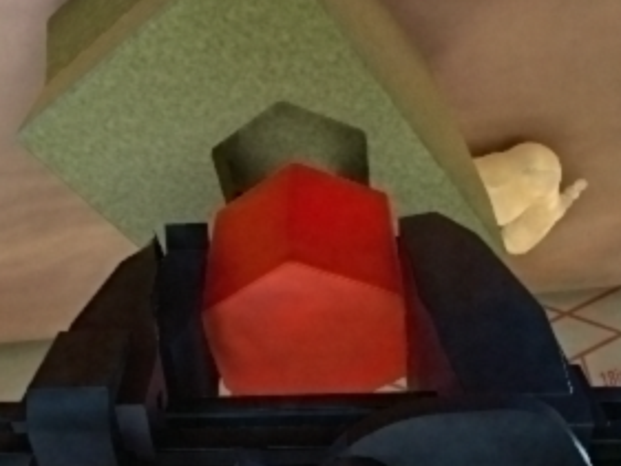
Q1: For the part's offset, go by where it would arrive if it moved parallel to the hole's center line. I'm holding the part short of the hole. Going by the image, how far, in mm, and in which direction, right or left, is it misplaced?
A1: 3 mm, right

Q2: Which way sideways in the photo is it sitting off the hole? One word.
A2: right

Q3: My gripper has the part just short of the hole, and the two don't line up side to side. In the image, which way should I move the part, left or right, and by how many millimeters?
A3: Left, 3 mm

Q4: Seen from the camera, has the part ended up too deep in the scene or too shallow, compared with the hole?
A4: Too shallow

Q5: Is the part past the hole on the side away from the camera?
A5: No
